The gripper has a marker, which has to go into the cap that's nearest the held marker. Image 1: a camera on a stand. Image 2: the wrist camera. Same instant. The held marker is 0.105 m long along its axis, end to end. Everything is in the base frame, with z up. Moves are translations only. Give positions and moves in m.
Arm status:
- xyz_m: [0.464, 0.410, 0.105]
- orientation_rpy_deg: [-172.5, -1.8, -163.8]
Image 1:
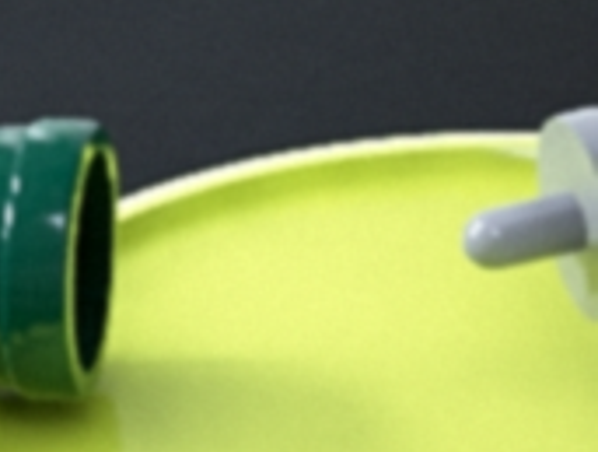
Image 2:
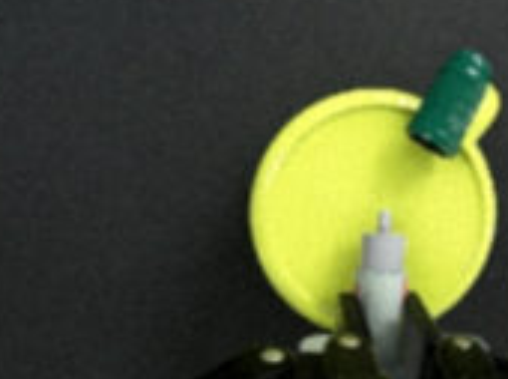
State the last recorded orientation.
[-172.5, -1.8, -163.8]
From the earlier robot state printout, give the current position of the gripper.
[0.464, 0.410, 0.105]
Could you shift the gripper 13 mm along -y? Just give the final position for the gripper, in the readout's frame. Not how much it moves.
[0.464, 0.397, 0.105]
